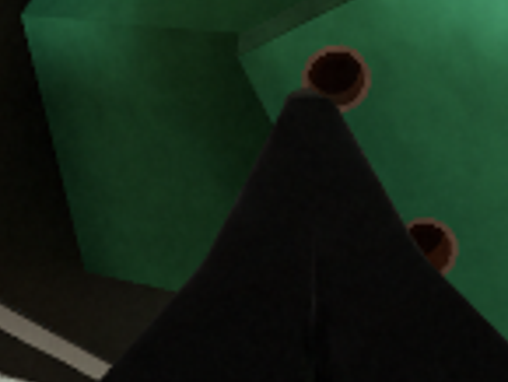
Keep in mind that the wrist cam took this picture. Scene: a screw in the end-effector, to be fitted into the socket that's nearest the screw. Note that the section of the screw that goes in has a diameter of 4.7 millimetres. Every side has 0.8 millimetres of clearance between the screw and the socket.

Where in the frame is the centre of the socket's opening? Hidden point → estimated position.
(336,79)
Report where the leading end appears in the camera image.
(304,103)
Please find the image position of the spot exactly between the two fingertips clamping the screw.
(310,142)
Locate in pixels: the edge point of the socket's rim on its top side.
(336,51)
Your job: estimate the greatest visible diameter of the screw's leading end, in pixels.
43 px
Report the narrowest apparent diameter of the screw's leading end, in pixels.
36 px
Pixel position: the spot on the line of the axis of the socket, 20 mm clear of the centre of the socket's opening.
(348,128)
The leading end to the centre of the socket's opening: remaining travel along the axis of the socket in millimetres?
Hard to tell from nearly end-on: roughly 0 to 10 mm. A side view would settle it.
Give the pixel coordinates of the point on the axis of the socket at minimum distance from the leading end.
(337,84)
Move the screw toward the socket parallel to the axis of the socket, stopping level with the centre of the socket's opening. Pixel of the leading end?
(303,97)
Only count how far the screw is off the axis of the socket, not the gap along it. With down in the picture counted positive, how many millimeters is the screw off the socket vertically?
2.1 mm
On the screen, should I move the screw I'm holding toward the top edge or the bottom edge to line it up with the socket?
top
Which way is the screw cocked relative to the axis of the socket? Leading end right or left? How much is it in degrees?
Unclear from this view: probably between 35° left and 47° right. A closer look or another angle would help.
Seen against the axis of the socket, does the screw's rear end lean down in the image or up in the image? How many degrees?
Unclear from this view: probably between 46° up and 36° down. A closer look or another angle would help.
